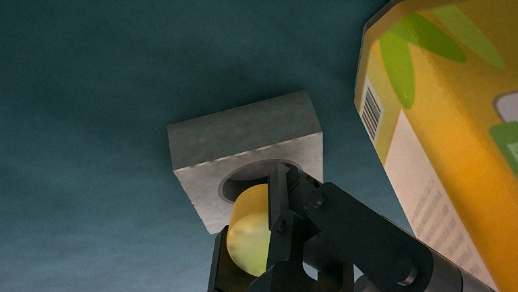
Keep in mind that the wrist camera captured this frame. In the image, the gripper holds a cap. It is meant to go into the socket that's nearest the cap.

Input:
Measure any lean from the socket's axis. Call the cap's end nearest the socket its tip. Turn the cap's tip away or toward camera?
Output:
toward

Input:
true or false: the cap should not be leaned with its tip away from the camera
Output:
true

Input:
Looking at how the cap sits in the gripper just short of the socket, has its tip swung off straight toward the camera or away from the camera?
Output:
Its tip has swung 34° away from the camera.

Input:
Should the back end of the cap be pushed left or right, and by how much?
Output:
Right, 12°
